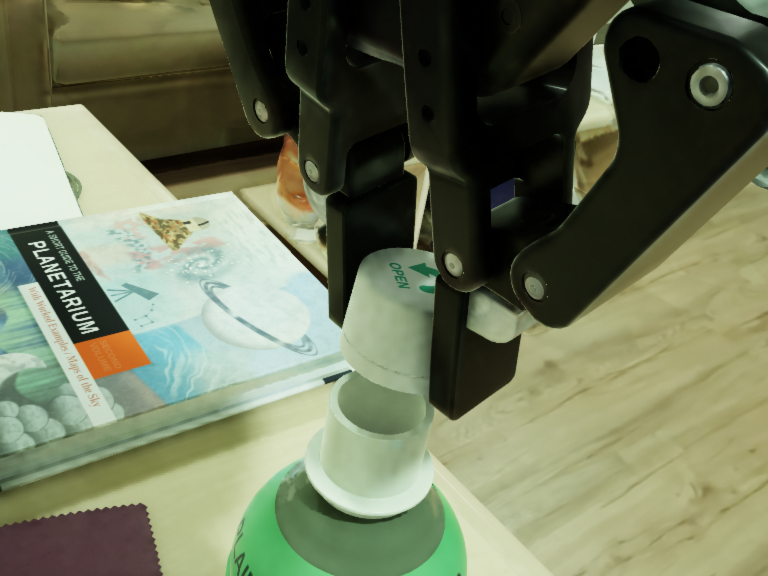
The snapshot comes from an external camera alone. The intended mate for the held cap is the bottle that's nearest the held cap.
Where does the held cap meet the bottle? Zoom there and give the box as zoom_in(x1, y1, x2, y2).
zoom_in(280, 210, 530, 460)
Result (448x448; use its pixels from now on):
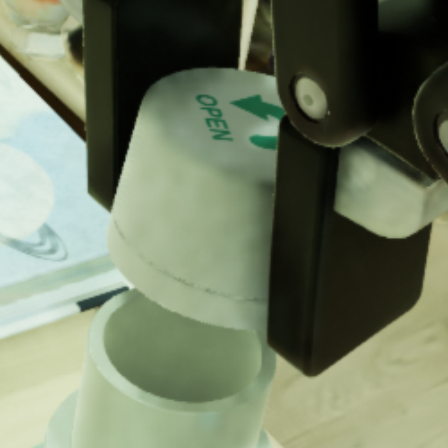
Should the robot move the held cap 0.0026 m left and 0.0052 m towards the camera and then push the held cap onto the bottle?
No. Tilt the held cap's tail end 3° left and 6° towards the camera, pivoting on its lower end. Then make that move, and guide it straight on.
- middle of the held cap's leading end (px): (221, 258)
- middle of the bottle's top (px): (183, 344)
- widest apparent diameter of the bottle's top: 191 px
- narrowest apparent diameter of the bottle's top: 126 px
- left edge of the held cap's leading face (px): (107, 229)
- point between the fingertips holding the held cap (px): (247, 253)
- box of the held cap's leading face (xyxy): [105, 194, 335, 331]
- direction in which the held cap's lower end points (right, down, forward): [-0.22, 0.86, 0.47]
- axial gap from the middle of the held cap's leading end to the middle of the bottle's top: 0.0112 m
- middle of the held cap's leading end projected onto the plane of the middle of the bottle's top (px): (207, 323)
